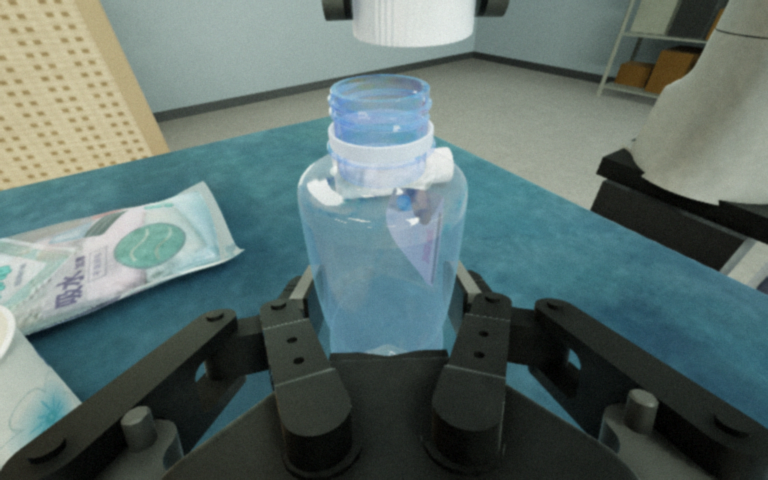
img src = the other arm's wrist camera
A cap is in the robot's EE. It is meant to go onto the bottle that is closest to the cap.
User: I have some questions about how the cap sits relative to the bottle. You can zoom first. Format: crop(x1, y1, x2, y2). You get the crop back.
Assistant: crop(270, 0, 550, 280)
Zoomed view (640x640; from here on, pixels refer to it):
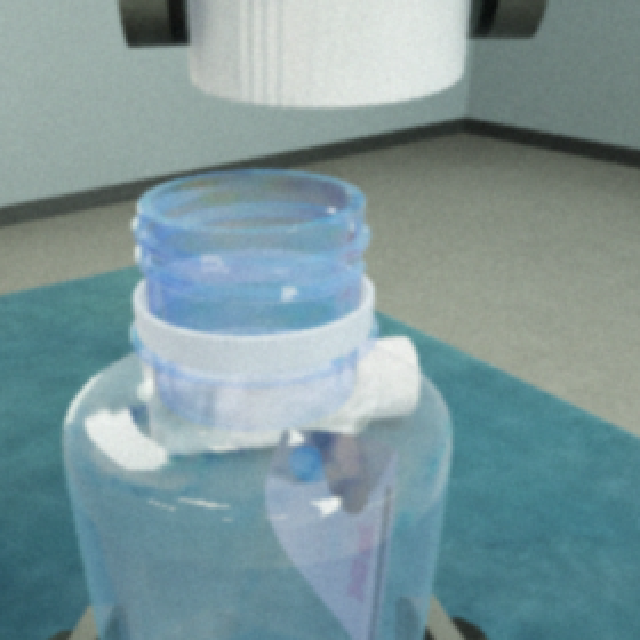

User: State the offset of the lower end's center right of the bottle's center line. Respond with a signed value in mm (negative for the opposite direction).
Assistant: 8.8

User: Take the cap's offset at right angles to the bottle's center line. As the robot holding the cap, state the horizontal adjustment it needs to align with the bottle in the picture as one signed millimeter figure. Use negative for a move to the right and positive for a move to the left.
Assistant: +8.8 mm

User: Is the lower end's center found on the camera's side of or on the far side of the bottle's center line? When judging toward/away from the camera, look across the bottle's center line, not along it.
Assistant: far side

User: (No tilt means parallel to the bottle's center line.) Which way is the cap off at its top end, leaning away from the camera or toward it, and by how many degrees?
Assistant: Toward the camera, 5°

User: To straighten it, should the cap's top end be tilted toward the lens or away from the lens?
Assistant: Away from the lens, 5 degrees.

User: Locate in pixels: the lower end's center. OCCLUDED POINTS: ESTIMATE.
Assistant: (325, 72)

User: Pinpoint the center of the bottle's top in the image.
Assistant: (250, 197)

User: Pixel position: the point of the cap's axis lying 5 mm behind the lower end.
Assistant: (326, 21)

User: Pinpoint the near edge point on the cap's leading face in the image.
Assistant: (330, 109)

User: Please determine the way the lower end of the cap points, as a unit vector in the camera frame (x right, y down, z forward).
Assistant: [0.03, 0.72, 0.69]

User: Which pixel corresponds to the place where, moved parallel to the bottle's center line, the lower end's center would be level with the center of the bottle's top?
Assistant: (322, 181)

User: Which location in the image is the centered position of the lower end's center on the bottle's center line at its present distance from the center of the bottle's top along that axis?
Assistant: (247, 82)

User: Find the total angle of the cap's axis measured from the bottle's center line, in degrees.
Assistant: 5 degrees
